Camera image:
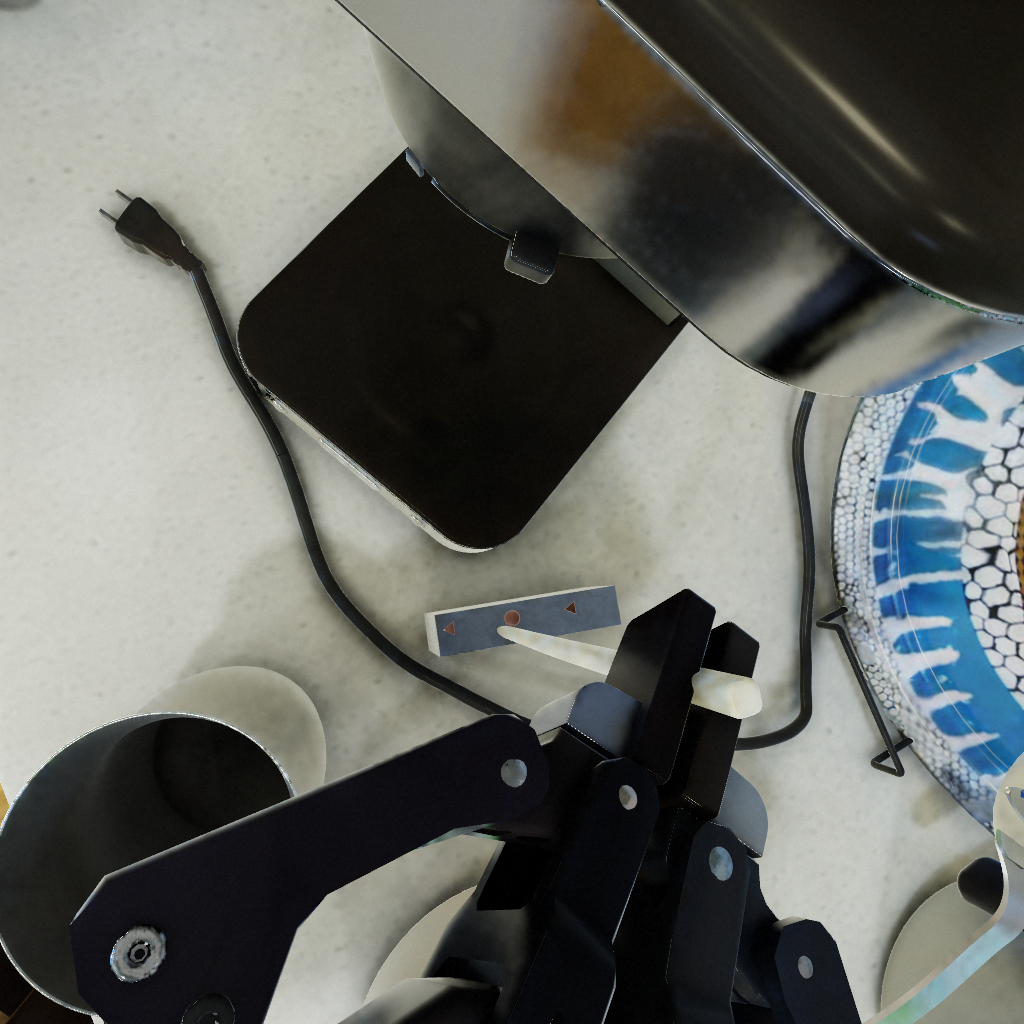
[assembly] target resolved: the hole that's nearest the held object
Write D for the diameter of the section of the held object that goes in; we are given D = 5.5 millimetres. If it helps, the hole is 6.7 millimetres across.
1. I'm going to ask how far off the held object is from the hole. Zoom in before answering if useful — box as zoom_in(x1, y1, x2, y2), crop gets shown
zoom_in(470, 590, 570, 690)
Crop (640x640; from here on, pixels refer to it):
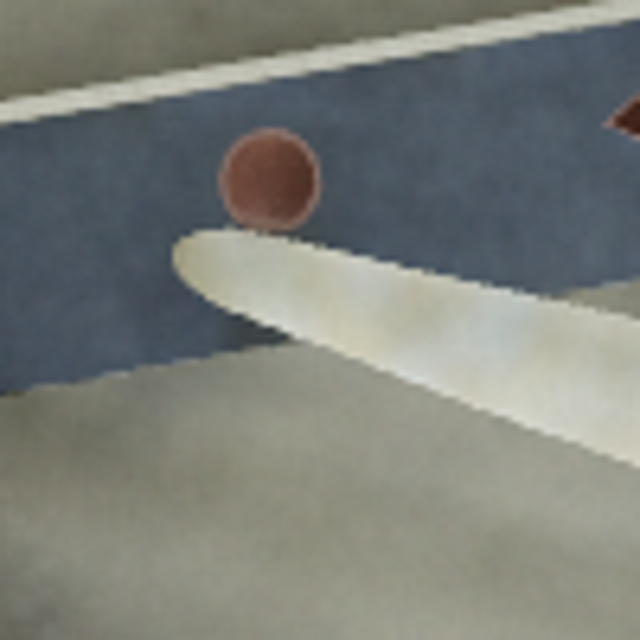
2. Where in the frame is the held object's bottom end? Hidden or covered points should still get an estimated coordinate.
(188, 255)
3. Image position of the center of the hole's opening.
(270, 181)
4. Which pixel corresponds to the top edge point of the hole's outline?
(270, 135)
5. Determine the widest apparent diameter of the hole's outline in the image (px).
91 px
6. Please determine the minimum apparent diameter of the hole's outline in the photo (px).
87 px
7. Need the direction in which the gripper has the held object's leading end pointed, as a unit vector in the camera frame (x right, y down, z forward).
[-0.19, 0.11, 0.97]
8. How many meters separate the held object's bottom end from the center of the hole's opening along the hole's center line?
Can't tell exactly when looking along the axis: about 0.0000 to 0.0350 m. A side view would settle it.
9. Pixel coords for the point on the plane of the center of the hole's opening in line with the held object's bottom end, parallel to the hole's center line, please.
(158, 249)
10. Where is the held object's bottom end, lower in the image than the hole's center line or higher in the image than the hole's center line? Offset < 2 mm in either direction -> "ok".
lower
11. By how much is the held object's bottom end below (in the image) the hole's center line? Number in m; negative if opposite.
0.0050
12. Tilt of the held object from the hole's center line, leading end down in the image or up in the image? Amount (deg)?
up, 0.7 degrees
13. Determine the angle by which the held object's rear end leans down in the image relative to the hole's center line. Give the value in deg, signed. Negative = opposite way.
0.7
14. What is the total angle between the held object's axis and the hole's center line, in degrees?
1.8 degrees
